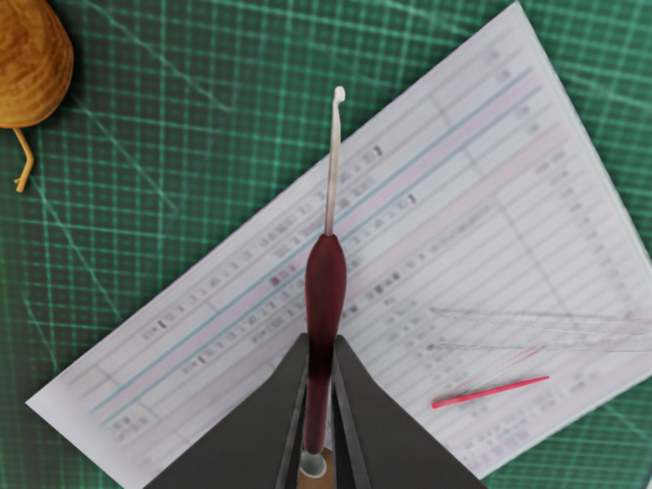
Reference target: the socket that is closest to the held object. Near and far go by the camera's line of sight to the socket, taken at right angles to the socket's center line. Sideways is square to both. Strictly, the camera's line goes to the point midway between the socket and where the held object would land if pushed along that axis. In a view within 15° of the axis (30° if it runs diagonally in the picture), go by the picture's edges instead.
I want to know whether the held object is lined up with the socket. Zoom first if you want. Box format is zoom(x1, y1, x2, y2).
zoom(280, 379, 390, 489)
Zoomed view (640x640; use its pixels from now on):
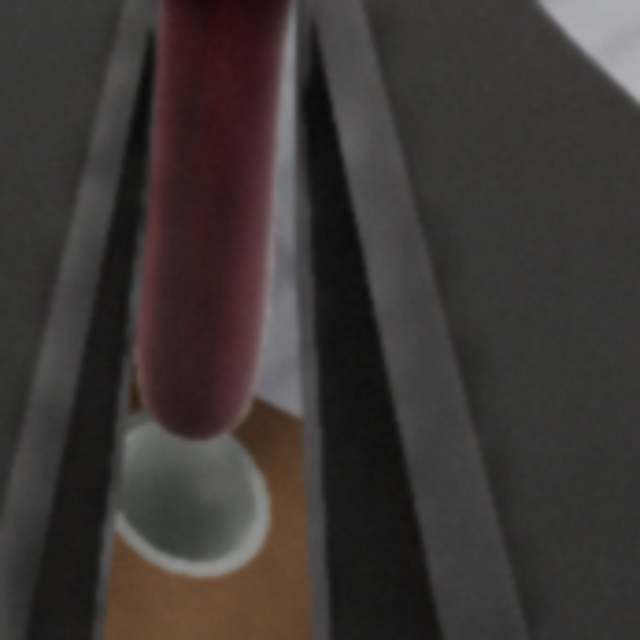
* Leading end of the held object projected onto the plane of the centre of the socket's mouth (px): (189, 419)
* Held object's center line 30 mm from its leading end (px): (213, 144)

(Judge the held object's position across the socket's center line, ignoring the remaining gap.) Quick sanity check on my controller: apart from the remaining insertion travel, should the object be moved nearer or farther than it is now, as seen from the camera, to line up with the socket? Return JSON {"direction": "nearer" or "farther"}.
{"direction": "nearer"}

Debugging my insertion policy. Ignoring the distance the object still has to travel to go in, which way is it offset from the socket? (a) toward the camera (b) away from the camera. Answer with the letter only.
b
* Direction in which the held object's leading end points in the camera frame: [-0.06, 0.86, 0.50]

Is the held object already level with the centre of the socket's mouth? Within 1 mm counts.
Yes
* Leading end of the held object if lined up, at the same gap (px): (188, 483)

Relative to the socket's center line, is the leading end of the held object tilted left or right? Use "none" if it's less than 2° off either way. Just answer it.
Right

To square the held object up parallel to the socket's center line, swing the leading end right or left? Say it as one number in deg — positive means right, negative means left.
-16
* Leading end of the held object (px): (194, 412)
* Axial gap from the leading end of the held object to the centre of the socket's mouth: 0.9 mm
